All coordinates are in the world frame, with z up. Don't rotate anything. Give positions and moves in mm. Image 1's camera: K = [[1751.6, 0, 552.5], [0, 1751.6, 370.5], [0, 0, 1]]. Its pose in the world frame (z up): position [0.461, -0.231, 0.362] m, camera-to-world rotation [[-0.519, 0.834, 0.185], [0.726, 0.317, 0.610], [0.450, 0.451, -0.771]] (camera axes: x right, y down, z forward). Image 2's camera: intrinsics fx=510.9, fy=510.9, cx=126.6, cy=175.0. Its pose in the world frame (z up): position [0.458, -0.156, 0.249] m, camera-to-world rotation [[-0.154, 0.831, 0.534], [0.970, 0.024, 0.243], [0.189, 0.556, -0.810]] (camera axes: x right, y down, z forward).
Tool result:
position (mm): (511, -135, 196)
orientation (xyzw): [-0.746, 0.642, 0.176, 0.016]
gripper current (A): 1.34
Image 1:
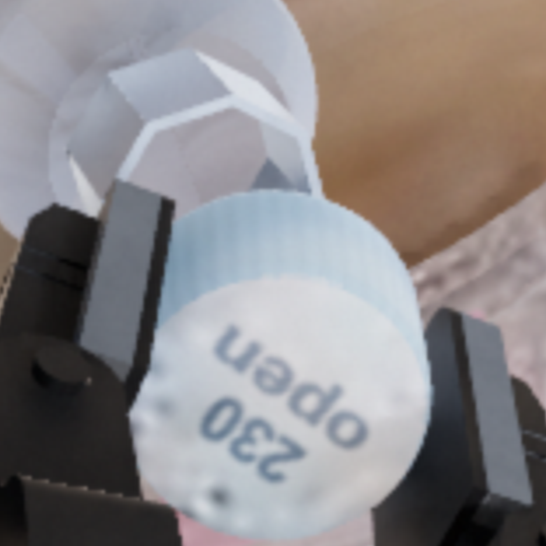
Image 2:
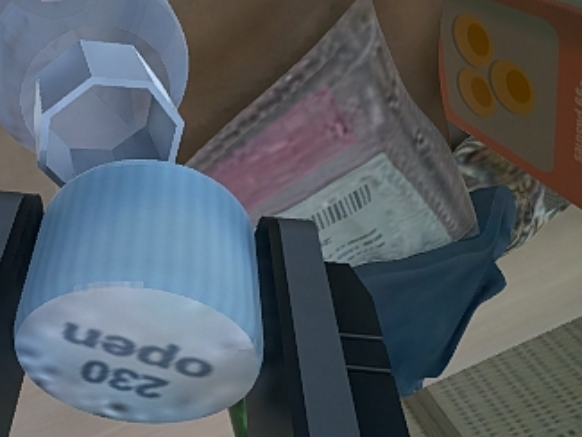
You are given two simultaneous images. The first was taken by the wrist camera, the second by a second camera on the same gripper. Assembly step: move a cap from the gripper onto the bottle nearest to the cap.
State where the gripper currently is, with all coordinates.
(511, -135, 196)
